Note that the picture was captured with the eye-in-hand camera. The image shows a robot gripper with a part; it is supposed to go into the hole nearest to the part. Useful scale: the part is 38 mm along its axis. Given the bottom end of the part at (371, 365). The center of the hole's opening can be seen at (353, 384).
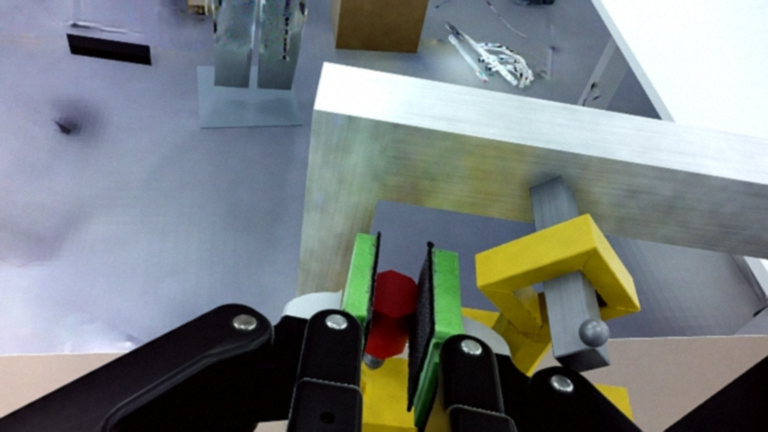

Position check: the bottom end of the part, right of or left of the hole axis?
right
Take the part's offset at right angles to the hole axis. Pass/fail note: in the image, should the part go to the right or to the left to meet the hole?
To the left
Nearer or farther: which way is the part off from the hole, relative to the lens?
Farther
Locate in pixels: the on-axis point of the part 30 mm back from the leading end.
(388, 309)
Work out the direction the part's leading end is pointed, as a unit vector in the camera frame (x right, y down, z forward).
[-0.17, 0.71, 0.69]
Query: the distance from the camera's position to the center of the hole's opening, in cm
20.1 cm
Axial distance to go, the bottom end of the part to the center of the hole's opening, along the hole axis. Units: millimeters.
8 mm
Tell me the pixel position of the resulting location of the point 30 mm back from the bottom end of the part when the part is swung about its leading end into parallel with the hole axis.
(387, 316)
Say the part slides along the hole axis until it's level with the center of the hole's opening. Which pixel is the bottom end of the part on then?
(368, 377)
